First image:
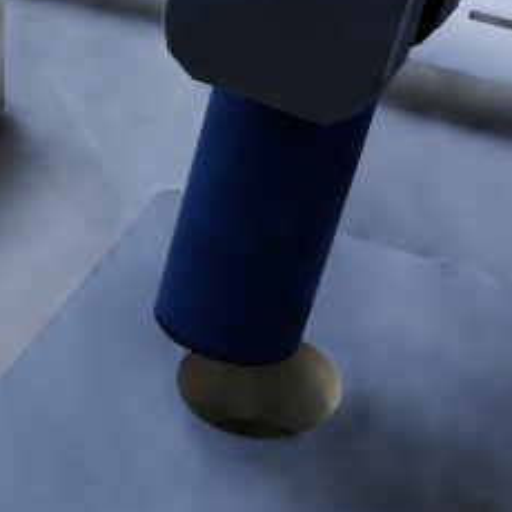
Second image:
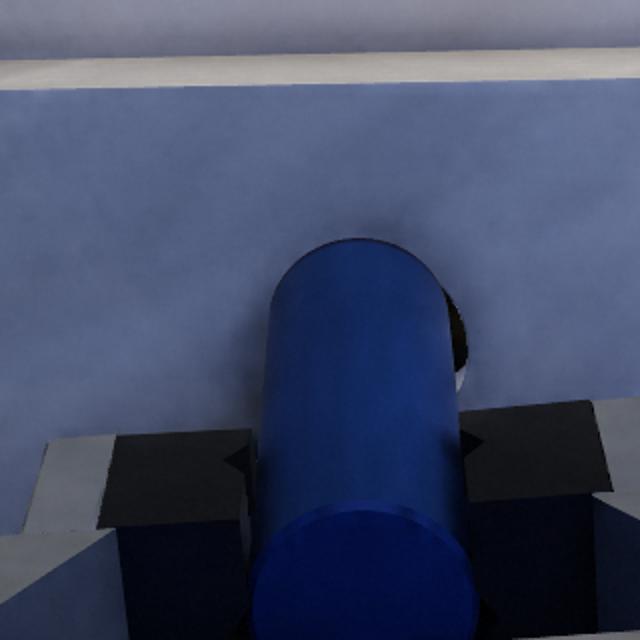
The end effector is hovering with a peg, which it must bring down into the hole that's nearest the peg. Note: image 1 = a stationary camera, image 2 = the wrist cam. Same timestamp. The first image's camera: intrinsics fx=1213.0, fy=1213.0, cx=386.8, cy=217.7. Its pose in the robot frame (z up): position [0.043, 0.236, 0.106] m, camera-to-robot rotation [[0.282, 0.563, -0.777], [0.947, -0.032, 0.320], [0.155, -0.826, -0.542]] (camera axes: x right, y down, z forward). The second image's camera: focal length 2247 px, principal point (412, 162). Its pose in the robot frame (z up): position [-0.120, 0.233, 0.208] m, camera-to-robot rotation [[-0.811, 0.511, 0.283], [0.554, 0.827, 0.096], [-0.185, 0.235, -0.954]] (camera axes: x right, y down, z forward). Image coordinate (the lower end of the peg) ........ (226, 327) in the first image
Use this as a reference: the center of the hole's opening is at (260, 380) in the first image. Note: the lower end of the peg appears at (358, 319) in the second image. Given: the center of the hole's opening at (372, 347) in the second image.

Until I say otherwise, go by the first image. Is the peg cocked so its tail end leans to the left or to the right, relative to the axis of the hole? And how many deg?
9 degrees right

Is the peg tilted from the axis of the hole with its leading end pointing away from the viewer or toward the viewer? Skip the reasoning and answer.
Toward

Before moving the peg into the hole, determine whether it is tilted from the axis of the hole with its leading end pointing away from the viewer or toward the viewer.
Toward

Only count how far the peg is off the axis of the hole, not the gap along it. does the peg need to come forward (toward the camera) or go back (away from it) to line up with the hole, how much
forward, 1.4 mm
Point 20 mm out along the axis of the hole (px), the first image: (280, 225)
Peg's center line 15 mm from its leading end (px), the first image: (264, 200)
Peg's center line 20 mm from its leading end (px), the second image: (360, 419)
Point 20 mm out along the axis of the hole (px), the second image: (322, 424)
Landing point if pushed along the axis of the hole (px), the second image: (371, 301)
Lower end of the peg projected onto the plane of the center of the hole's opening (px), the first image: (222, 367)
